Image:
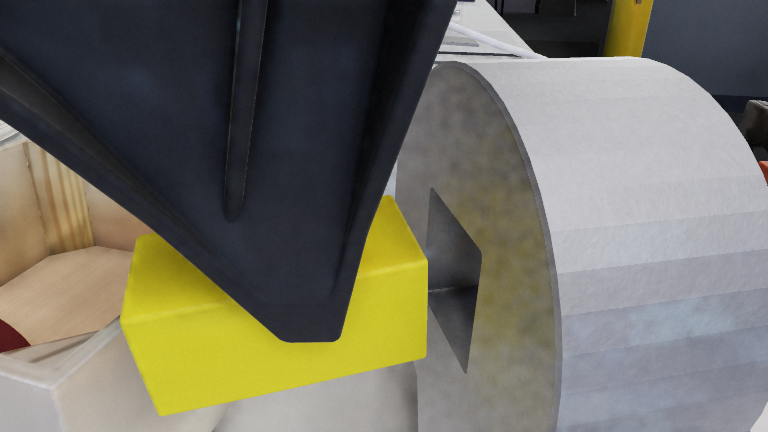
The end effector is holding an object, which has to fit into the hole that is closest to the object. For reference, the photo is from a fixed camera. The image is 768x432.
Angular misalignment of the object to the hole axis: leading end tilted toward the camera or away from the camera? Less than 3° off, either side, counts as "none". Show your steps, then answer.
Leading end at x=409, y=273
50 mm back along its center line: x=193, y=315
If it were straight, that would be at x=190, y=298
The difference has a component of 1.0 px away from the camera
At about 0.54 px/mm, that's 1.0 / 0.54 = 1.9 mm
Its back end leans asin(1.9 / 50) = 2° that way, so its leading end points toward the camera
Answer: none
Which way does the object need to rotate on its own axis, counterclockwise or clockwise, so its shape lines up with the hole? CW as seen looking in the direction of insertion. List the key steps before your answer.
Across its leading end, its midline runs from x=409, y=223 to x=410, y=318
Matched to the hole, that would run from x=407, y=221 to x=411, y=321
So it's rolled about 4° clockwise
Answer: Counterclockwise
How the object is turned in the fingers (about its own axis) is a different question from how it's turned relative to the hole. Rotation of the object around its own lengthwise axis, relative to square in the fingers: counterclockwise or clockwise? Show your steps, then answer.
Across its leading end, its midline runs from x=409, y=223 to x=410, y=318
Square in the fingers, that would run from x=407, y=220 to x=411, y=322
So it's rolled about 5° clockwise
Answer: Clockwise
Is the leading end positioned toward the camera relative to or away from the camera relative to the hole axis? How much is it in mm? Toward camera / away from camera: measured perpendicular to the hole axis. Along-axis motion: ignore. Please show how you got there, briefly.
Leading end at x=409, y=273, hole at x=447, y=276
Gap along the axis ≈ 8.4 mm
Pushed straight in, it lands at x=443, y=270
Its miss has a component of 3.7 px away from the camera
Scale that way ≈ 1.34 px/mm
Offset = 3.7 / 1.34 = 2.8 mm
Answer: Away, 2.8 mm
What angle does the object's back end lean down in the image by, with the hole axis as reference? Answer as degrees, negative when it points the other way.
4
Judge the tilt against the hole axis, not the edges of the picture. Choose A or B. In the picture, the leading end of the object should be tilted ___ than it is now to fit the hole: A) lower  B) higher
A
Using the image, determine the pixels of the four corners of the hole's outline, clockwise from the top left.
x=430, y=184, x=482, y=253, x=466, y=377, x=422, y=292
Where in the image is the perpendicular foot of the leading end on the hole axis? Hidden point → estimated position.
x=413, y=280
